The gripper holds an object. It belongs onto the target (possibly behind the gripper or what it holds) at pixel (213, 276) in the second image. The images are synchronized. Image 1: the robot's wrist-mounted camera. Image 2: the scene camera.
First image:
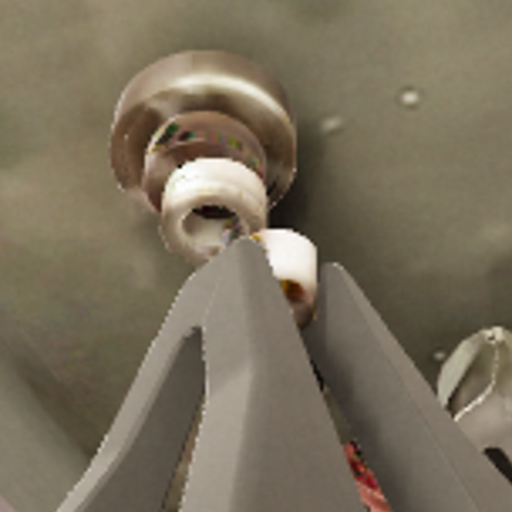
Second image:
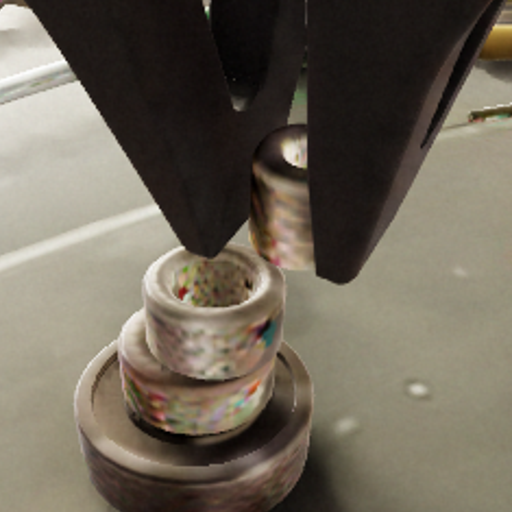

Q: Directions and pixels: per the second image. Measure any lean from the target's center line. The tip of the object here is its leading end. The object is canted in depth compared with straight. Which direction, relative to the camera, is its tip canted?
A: Away from the camera
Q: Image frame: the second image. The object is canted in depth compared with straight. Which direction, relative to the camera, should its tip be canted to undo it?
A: Toward the camera
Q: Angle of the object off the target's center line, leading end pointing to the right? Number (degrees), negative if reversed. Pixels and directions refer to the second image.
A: 0
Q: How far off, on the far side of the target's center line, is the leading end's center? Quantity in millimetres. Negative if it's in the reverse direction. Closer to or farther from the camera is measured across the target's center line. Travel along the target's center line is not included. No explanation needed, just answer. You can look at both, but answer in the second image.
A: +2.5
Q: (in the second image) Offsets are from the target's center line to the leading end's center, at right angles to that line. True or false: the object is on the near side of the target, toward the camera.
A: False
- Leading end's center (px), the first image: (277, 250)
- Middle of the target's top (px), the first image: (212, 234)
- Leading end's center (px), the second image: (299, 239)
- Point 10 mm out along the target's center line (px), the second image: (213, 198)
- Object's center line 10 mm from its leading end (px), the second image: (305, 168)
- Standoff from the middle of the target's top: 3.7 mm
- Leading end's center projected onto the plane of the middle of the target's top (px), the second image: (297, 266)
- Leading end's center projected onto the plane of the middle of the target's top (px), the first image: (277, 233)
